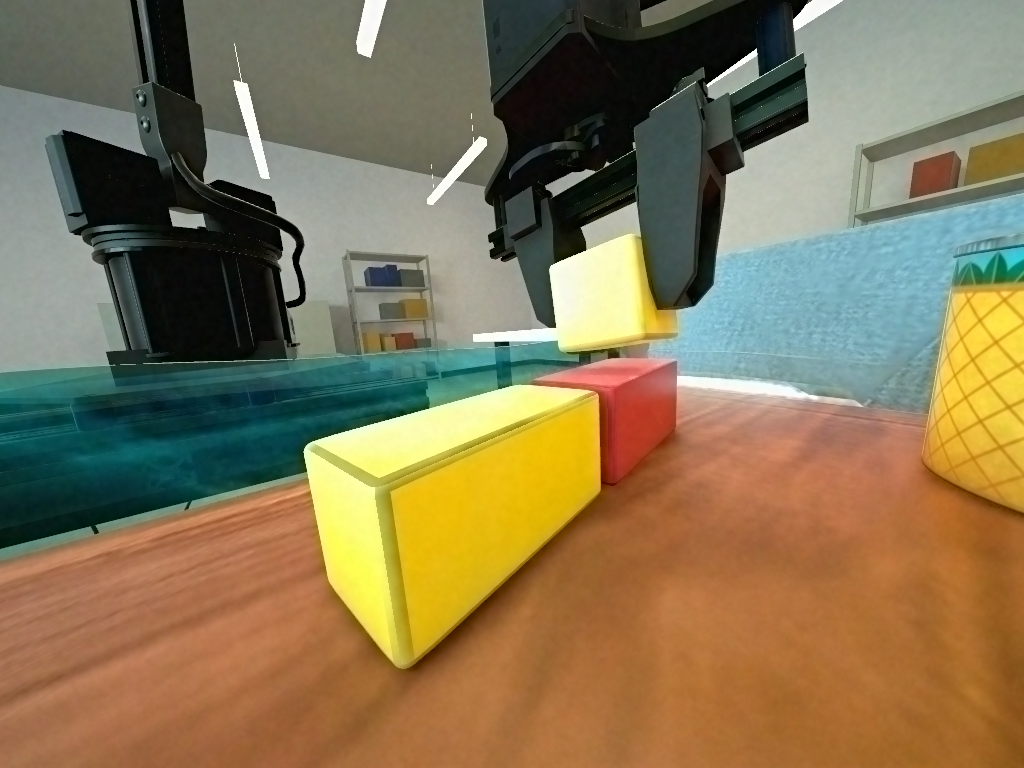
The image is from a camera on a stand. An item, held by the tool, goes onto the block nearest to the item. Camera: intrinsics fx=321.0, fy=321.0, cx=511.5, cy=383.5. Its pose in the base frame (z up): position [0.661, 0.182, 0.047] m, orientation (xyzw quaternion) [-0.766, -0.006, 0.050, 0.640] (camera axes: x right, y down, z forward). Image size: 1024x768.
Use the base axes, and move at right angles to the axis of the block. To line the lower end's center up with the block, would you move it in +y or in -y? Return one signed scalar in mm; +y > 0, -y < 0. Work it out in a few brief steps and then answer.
Move right ≈ -2.5 mm, along [0.97, -0.23, 0.00]
Move away from the camera ≈ 7.1 mm, along [0.23, 0.97, 0.00]
y: -2.5 × -0.23 + 7.1 × 0.97 = 7.5 mm
Answer: 7.5
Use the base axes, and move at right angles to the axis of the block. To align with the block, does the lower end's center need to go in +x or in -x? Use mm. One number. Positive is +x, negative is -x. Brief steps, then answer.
Move right ≈ -2.5 mm, along [0.97, -0.23, 0.00]
Move away from the camera ≈ 7.1 mm, along [0.23, 0.97, 0.00]
x: -2.5 × 0.97 + 7.1 × 0.23 = -0.8 mm
Answer: -0.8
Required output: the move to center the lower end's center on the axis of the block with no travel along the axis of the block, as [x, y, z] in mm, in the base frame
[-0.8, 7.5, 0.0]
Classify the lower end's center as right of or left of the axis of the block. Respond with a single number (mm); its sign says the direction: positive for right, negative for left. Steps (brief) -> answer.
Lower end at [618, 345], block at [611, 368]
Gap along the axis ≈ 8.5 mm
Pushed straight on, it lands at [619, 370]
Its miss has a component of 7.5 px right
Scale that way ≈ 2.99 px/mm
Offset = 7.5 / 2.99 = 2.5 mm
Answer: 2.5
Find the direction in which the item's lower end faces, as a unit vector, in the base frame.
[0.06, -0.13, -0.99]
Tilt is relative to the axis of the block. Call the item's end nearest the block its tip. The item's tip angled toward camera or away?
toward
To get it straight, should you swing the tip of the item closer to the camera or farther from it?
farther
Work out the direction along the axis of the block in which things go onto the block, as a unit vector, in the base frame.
[0.00, 0.00, -1.00]
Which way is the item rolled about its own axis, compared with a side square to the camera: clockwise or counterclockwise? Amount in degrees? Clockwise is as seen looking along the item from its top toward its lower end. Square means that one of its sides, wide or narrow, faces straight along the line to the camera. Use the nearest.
Clockwise, 26°
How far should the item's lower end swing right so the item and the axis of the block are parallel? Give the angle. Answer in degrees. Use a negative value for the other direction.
-5
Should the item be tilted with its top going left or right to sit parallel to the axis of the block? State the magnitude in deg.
Right, 5°
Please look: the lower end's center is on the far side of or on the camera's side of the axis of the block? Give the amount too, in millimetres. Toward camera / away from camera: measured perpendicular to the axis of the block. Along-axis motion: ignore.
Can't tell exactly from this view: probably between 14.0 mm to the camera's side and 2.0 mm to the camera's side. I'd look again from closer, or from another side.
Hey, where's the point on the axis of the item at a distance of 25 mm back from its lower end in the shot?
[610, 270]
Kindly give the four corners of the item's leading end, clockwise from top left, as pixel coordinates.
[556, 353], [645, 339], [681, 337], [600, 349]
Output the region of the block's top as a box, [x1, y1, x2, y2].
[526, 357, 679, 386]
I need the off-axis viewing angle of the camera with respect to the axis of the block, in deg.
82°
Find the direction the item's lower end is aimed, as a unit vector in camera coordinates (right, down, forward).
[0.12, 0.99, 0.04]
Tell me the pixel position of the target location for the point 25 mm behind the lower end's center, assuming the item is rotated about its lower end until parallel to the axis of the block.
[617, 267]
